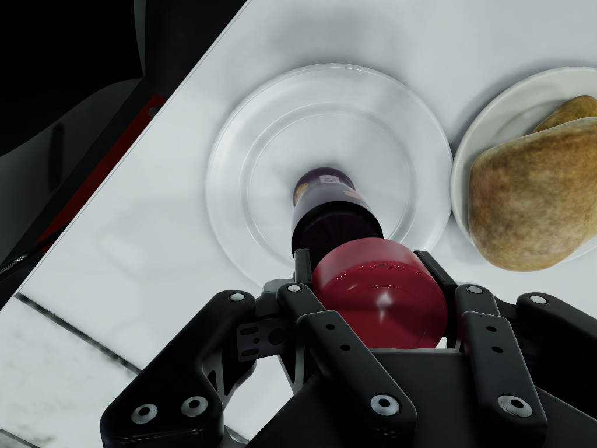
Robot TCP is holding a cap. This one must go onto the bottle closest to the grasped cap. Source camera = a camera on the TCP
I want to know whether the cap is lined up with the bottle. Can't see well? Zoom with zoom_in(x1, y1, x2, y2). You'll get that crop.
zoom_in(250, 110, 480, 340)
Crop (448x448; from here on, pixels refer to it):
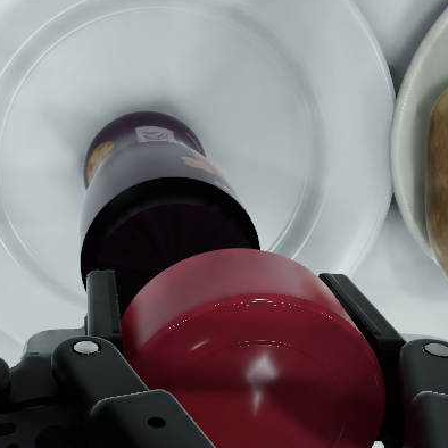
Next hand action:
Move the cap 6.7 mm left and 4.2 mm toward the camera. Then guide it straight on.
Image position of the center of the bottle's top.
(175, 281)
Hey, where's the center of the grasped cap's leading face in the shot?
(229, 355)
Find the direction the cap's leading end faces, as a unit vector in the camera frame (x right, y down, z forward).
[0.00, -0.36, 0.93]
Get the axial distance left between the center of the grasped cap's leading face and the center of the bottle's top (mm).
33.9 mm
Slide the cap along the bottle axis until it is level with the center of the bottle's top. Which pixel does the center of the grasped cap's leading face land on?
(204, 287)
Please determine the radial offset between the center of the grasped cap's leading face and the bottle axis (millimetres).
7.9 mm
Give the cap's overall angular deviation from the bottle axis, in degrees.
1°
